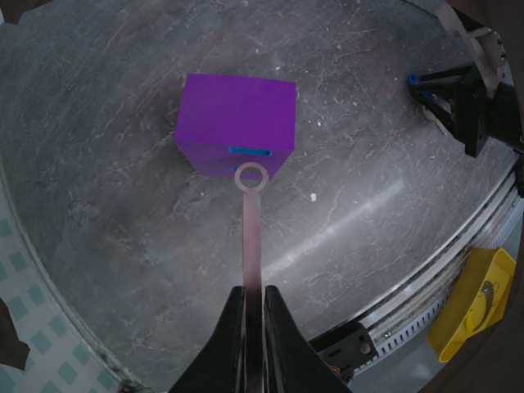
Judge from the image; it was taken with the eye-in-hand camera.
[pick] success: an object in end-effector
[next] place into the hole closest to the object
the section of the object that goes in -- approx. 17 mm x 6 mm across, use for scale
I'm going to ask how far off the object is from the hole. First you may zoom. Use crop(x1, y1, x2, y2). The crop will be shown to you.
crop(170, 110, 350, 290)
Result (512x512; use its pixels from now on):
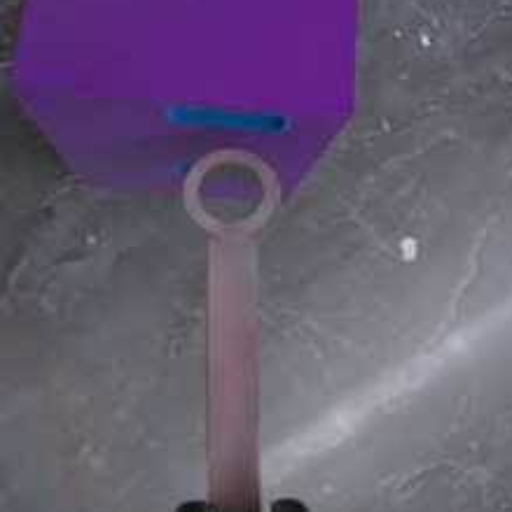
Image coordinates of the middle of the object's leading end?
(230,153)
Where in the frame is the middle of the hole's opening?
(228,119)
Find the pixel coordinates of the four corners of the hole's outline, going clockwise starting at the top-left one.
(173,107), (287,117), (280,131), (174,121)
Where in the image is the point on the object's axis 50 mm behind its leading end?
(234,443)
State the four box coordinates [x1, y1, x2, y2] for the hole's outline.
[173, 107, 287, 131]
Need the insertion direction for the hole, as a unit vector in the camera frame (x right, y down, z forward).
[0.07, -0.99, 0.12]
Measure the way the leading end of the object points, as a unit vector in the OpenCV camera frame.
[-0.02, -0.95, 0.30]
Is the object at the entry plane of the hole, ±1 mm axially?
No
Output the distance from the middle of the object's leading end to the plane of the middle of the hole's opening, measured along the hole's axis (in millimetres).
5.4 mm
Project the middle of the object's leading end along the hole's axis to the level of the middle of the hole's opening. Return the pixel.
(232,124)
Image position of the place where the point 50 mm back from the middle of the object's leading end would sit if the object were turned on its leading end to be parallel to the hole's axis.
(209,438)
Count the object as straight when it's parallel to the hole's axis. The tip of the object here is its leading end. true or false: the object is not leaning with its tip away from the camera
false
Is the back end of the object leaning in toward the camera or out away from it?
toward
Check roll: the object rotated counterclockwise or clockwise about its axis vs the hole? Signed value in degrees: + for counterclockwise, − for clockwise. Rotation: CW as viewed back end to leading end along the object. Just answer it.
3.7
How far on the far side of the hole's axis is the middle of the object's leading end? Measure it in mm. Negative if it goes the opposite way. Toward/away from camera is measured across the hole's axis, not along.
3.1
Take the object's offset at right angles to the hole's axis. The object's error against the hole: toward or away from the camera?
Away
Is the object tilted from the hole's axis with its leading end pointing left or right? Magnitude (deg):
Left, 4.6°
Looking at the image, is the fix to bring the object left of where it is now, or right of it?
The fix is to bring it left.
